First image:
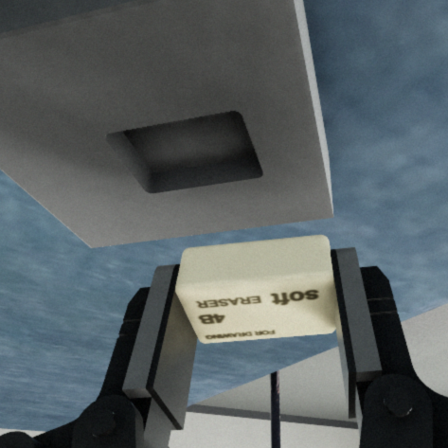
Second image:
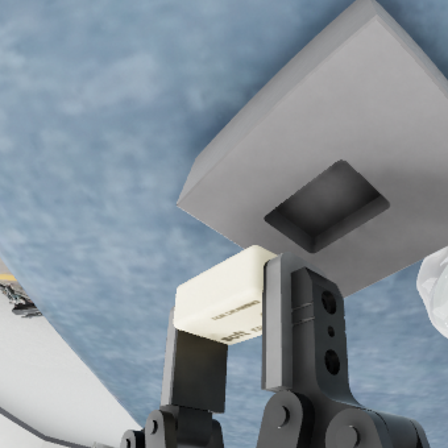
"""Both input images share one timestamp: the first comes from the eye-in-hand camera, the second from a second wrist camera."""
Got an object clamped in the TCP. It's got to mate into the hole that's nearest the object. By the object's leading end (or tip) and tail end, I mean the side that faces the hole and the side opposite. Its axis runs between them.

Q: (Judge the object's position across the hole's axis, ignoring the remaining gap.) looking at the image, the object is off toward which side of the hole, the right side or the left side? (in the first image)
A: the right side
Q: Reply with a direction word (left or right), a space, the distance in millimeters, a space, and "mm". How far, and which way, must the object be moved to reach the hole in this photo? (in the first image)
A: left 24.6 mm
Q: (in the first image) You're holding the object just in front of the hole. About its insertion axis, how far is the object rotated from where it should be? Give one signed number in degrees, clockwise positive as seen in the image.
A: +5°
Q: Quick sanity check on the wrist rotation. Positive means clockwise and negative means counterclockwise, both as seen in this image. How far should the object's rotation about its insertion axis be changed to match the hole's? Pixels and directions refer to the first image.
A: -5°
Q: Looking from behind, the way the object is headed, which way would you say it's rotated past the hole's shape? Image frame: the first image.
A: Clockwise.
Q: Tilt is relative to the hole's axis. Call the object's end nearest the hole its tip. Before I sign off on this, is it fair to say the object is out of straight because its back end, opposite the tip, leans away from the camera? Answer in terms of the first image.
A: No
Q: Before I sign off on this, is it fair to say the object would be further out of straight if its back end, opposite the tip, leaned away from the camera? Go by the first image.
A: No
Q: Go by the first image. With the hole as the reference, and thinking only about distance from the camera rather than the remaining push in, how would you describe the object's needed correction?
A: Closer to the camera
